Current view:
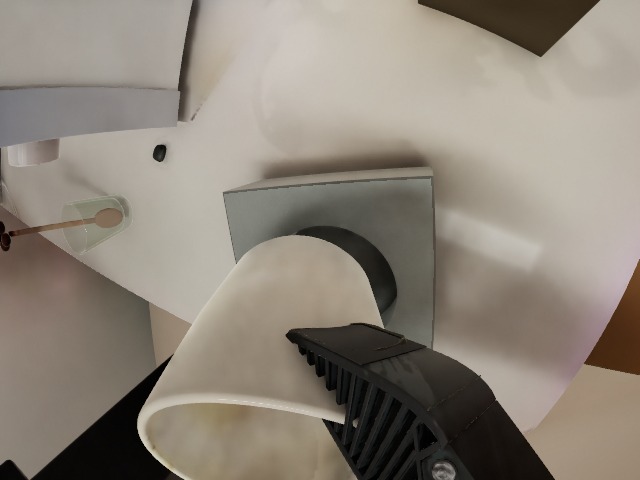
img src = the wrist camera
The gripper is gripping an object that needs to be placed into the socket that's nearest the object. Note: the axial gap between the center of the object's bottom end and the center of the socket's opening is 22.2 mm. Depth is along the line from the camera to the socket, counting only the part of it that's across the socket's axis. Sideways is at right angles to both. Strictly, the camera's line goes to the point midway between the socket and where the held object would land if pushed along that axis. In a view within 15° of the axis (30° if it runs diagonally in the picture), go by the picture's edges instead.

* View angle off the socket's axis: 32°
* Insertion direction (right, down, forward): [0.31, -0.30, 0.90]
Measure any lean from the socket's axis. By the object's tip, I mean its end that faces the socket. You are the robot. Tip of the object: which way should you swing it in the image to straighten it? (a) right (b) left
a
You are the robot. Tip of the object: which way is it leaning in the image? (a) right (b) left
b
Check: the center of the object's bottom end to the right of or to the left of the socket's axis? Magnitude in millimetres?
Left, 11 mm
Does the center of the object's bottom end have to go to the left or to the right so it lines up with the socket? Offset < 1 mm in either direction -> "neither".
Right
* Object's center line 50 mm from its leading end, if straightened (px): (250, 353)
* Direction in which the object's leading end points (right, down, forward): [0.05, -0.46, 0.89]
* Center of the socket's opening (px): (329, 291)
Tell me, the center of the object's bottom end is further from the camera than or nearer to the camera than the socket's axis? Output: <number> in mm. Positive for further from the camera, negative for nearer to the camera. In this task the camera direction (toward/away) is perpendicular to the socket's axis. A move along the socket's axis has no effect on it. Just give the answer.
-3
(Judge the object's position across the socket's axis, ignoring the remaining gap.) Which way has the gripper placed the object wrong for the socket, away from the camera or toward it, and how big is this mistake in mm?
Toward the camera, 3 mm.
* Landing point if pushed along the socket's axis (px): (315, 275)
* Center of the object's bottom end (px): (300, 294)
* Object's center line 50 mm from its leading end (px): (287, 373)
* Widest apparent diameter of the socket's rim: 134 px
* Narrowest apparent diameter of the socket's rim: 114 px
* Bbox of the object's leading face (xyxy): [236, 234, 367, 341]
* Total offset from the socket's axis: 11 mm
